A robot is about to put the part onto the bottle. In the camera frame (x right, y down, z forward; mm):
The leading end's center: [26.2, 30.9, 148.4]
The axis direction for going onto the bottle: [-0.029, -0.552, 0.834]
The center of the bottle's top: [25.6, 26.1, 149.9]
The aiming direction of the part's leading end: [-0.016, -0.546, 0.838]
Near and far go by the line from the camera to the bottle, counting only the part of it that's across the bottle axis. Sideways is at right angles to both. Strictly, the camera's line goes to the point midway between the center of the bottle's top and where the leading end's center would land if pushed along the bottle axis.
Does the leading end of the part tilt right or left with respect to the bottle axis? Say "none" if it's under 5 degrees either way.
none

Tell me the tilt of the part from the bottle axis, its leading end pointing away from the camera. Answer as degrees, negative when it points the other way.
+1

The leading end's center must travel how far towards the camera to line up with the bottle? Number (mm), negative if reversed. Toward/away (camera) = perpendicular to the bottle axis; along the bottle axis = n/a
+3.2
